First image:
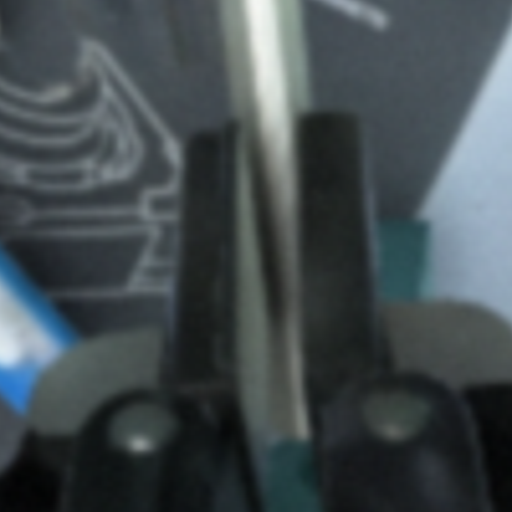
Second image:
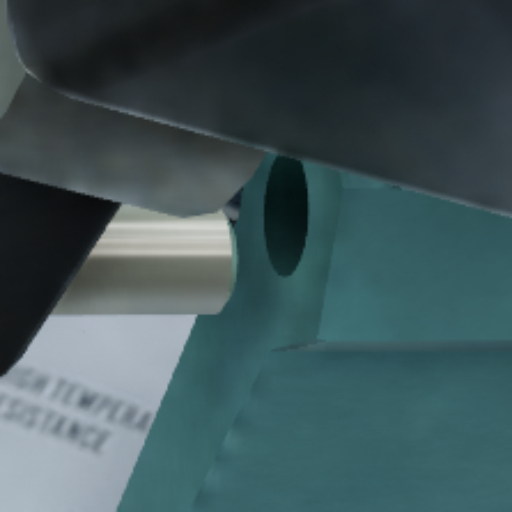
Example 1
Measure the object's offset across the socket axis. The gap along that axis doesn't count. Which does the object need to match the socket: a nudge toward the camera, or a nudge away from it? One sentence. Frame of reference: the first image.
It needs a nudge toward the camera.

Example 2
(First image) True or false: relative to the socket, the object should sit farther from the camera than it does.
False

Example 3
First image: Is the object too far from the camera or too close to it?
Too far from the camera, by 1.9 mm.

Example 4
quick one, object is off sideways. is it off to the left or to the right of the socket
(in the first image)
to the left

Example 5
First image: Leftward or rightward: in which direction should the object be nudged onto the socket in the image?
Rightward
